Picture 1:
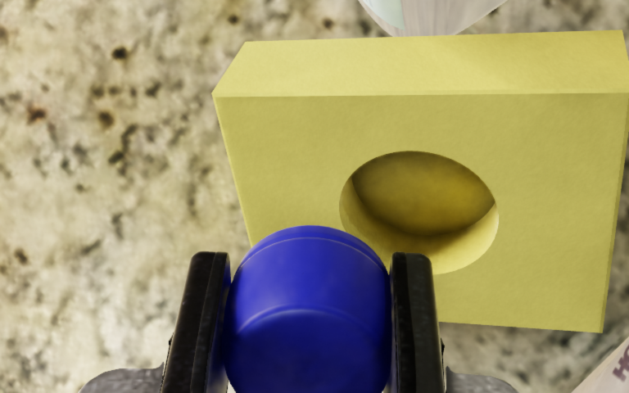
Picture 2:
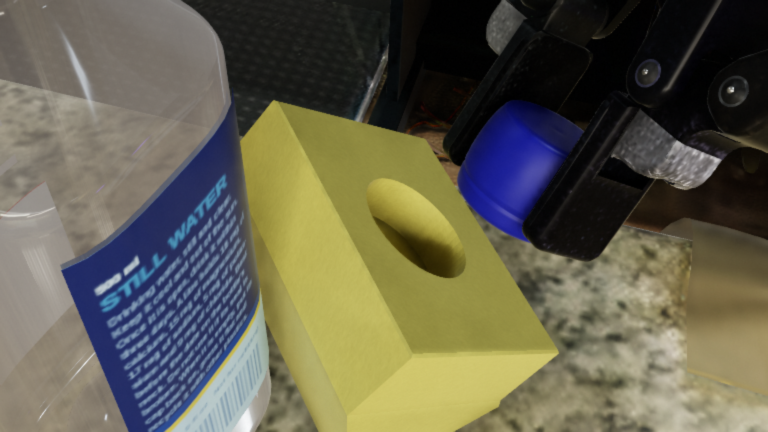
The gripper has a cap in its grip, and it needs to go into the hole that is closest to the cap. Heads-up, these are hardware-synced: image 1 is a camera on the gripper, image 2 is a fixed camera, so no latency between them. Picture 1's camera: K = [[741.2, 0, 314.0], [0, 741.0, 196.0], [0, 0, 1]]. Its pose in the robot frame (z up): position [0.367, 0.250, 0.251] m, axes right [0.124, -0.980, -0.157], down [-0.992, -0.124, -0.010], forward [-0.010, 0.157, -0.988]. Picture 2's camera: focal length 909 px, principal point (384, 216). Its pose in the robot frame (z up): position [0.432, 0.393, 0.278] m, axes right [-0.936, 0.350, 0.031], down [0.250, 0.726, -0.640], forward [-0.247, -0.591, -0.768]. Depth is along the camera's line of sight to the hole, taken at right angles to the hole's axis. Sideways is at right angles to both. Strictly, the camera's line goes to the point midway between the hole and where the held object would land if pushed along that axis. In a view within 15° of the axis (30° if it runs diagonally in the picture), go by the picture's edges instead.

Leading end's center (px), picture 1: (313, 285)
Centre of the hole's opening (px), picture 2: (417, 226)
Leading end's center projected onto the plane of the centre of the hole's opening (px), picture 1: (340, 201)
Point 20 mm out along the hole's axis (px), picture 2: (466, 177)
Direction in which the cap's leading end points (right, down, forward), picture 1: [0.05, -0.51, 0.86]
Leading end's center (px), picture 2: (507, 209)
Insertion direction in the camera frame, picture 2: [-0.62, 0.64, 0.46]
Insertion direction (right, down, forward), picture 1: [0.23, -0.61, 0.76]
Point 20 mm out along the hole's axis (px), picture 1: (404, 280)
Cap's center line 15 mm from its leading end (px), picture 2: (539, 159)
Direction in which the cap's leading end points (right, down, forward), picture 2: [-0.45, 0.78, 0.44]
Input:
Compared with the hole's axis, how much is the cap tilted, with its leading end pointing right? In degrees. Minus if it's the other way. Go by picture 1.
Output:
-9
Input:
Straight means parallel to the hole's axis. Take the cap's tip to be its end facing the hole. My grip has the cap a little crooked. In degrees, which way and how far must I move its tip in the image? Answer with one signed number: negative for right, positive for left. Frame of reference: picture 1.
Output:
-9°
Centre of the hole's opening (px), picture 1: (416, 216)
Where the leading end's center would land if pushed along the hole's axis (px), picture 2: (437, 275)
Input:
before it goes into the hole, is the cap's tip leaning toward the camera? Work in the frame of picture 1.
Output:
no
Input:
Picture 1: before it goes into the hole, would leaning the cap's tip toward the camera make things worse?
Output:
no
